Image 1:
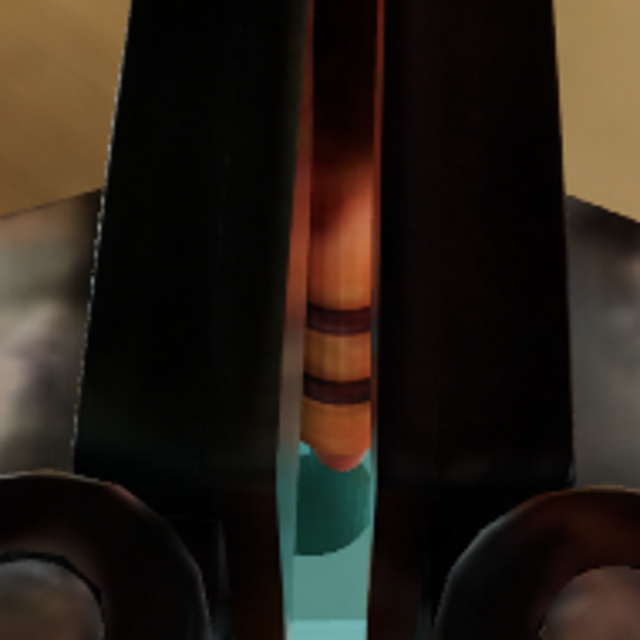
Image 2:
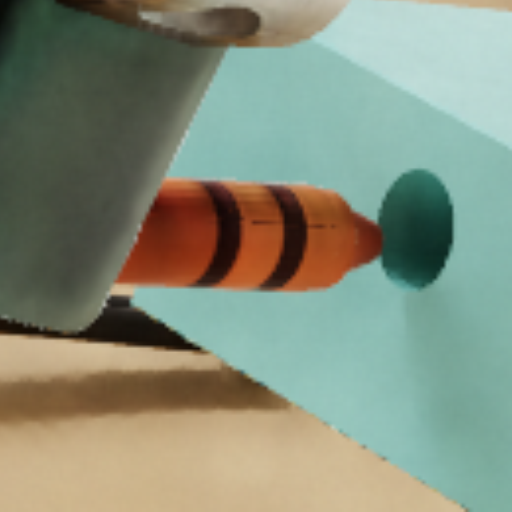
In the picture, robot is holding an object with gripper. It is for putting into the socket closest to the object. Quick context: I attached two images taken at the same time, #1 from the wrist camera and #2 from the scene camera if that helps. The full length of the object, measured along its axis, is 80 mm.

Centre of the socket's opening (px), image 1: (306, 495)
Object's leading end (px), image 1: (340, 453)
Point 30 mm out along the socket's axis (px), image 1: (338, 168)
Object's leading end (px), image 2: (371, 241)
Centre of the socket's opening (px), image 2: (415, 230)
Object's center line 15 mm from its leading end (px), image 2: (223, 234)
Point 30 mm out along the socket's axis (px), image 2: (99, 207)
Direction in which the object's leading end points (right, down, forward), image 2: [0.70, 0.07, 0.71]
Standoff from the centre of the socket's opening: 2.0 mm
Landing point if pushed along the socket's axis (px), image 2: (391, 243)
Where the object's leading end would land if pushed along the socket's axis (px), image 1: (338, 471)
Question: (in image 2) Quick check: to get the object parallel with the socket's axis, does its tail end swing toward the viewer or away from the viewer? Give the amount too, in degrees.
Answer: 3.4 degrees away
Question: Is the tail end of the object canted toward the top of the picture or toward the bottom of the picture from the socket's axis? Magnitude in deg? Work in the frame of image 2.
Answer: 0.8 degrees down
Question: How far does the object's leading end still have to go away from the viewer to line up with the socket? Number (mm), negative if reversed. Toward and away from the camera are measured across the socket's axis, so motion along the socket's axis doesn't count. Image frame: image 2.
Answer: -2.6
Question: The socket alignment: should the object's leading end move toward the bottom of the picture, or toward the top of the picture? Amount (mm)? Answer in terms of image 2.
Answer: 1.1 mm up
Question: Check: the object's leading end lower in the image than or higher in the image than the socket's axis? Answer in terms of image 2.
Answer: Lower
